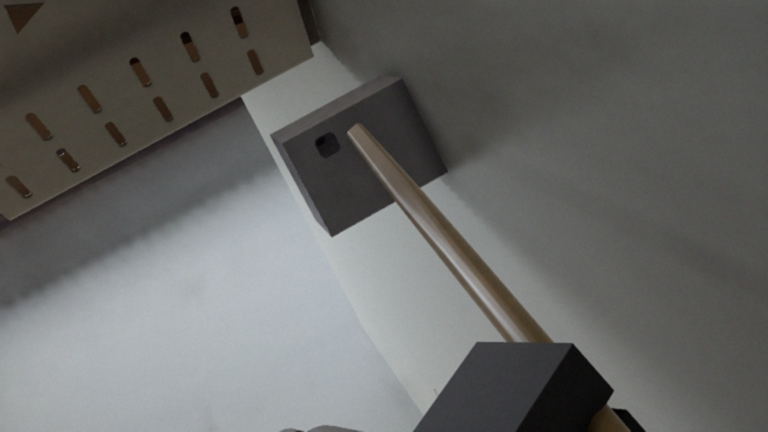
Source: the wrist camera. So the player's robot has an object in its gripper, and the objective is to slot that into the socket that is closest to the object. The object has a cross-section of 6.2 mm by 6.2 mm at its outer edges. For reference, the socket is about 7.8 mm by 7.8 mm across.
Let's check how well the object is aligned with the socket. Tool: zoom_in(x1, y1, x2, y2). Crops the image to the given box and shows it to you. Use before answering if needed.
zoom_in(270, 60, 380, 170)
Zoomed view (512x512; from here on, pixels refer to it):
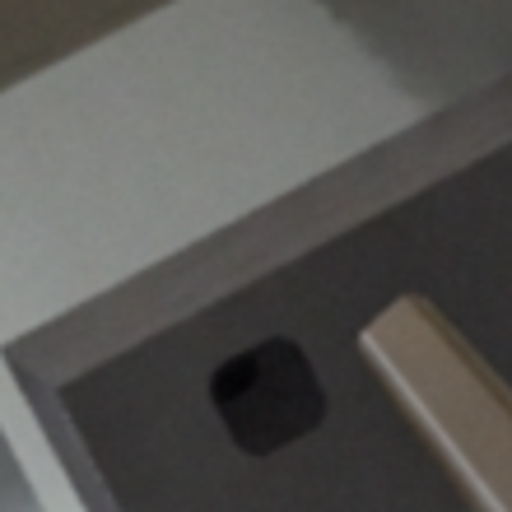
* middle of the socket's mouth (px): (268, 396)
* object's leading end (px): (409, 345)
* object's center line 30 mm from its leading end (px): (471, 420)
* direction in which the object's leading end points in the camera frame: [-0.16, -0.24, 0.96]
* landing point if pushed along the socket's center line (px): (337, 315)
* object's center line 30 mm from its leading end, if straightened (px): (510, 387)
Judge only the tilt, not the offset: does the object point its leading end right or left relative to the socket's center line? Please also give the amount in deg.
right, 5 deg
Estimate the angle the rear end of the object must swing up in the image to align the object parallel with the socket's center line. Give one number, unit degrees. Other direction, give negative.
4
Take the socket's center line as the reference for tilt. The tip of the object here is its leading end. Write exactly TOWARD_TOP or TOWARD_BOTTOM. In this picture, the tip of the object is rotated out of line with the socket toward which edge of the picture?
TOWARD_TOP
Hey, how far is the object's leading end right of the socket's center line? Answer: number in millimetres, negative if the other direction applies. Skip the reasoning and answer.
5.3
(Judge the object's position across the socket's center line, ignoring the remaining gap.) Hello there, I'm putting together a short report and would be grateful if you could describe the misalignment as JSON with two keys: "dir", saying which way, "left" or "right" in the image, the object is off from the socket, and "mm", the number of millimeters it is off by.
{"dir": "right", "mm": 5.3}
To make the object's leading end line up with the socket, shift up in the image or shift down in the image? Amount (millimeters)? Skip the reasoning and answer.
down, 6.0 mm
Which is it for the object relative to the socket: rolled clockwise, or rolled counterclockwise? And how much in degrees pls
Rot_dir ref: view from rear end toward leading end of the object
counterclockwise, 16 deg
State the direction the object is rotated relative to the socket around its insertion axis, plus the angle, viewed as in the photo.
counterclockwise, 16°
